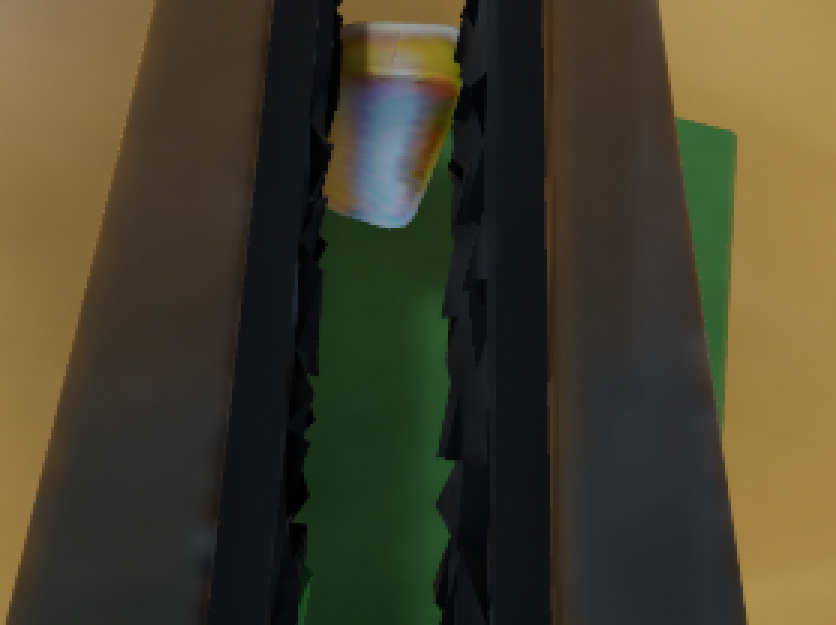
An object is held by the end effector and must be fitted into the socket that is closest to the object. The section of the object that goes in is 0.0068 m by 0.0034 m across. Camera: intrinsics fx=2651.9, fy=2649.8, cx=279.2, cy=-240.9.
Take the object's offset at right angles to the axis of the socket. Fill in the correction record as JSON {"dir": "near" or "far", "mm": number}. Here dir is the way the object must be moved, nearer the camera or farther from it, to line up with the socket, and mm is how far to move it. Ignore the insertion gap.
{"dir": "near", "mm": 8}
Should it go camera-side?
Yes.
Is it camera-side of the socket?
No.
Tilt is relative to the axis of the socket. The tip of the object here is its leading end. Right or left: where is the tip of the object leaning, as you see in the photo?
right
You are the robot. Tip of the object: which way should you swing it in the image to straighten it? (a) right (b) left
b
